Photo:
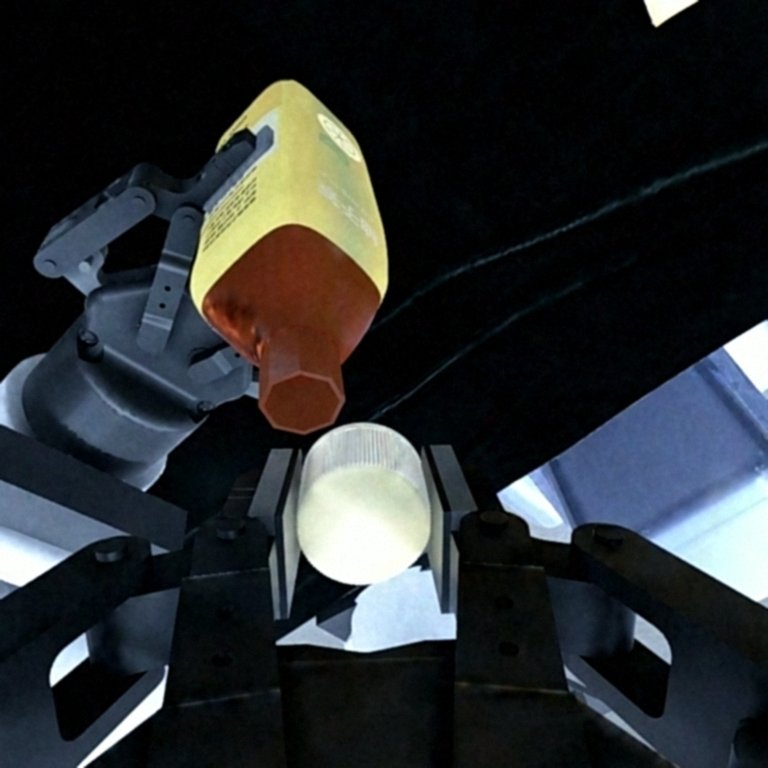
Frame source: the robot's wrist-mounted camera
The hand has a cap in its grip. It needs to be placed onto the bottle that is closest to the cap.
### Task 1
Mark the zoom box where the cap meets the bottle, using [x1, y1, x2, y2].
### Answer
[270, 280, 560, 570]
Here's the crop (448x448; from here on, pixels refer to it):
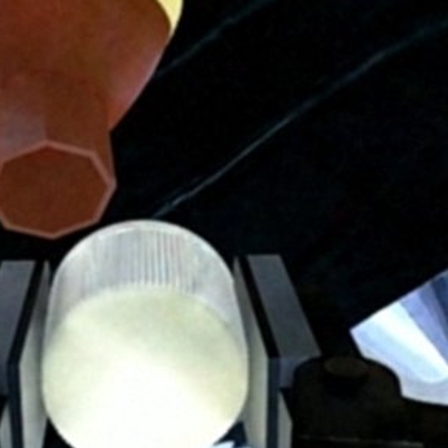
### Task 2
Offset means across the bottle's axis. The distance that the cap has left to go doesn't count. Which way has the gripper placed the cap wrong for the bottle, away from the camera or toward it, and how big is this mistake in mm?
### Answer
Away from the camera, 0.7 mm.
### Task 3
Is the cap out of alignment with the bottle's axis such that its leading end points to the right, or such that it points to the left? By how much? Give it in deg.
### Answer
4° right
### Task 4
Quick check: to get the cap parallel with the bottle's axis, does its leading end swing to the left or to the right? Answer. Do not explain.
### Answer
Left
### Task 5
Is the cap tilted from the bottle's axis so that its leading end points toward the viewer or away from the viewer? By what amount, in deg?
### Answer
24° away
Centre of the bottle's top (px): [49, 191]
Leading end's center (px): [144, 306]
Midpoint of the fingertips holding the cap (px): [143, 333]
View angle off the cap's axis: 25°
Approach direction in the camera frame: [-0.14, -0.64, 0.76]
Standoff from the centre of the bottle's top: 30.0 mm
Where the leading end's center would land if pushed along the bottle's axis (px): [126, 186]
